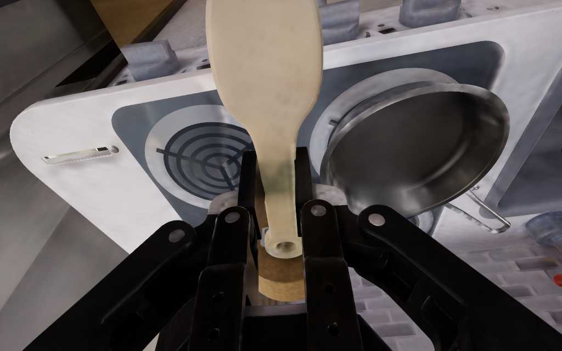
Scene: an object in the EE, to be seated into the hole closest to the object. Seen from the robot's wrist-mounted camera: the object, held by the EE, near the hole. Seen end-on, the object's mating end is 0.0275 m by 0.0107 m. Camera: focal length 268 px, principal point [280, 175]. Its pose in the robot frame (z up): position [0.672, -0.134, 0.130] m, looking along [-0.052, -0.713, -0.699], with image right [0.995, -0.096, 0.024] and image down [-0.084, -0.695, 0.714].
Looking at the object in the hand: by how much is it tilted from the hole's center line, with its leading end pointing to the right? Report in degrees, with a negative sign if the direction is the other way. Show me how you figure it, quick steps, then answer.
Leading end at [287, 252]
50 mm back along its center line: [282, 203]
If it were straight, that would be at [282, 207]
The difference has a component of 0.7 px to the right
At about 1.83 px/mm, that's 0.7 / 1.83 = 0.4 mm
Its tail end leans asin(0.4 / 50) = 0° that way
Final answer: 0

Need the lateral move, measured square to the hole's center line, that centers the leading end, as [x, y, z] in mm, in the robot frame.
[-0.8, 0.0, -14.0]

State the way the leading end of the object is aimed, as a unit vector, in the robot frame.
[-0.03, -1.00, 0.06]

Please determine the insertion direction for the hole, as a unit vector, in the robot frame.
[-0.02, -1.00, 0.00]

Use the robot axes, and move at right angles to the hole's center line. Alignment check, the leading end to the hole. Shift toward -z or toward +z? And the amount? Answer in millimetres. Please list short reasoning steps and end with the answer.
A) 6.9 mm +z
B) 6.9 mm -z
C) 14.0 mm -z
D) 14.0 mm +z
Move to the right ≈ 0.1 mm, along [1.00, -0.02, -0.06]
Move away from the viewer ≈ 14.0 mm, along [-0.06, 0.00, -1.00]
z: 0.1 × -0.06 + 14.0 × -1.0 = -14.0 mm
Final answer: C

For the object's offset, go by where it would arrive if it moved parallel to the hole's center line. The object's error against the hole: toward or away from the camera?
Toward

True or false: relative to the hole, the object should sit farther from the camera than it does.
True

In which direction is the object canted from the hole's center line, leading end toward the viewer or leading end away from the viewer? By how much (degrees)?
3° toward

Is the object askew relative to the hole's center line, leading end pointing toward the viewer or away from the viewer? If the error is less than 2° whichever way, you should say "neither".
toward

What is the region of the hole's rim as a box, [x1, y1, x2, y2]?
[263, 226, 307, 245]

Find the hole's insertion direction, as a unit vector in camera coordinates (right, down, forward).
[0.07, 0.70, 0.71]

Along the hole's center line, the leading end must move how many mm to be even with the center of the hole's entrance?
0.8 mm

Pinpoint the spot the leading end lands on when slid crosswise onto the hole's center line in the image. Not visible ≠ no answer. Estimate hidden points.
[285, 234]

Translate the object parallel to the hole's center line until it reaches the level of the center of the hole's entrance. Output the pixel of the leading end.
[287, 253]
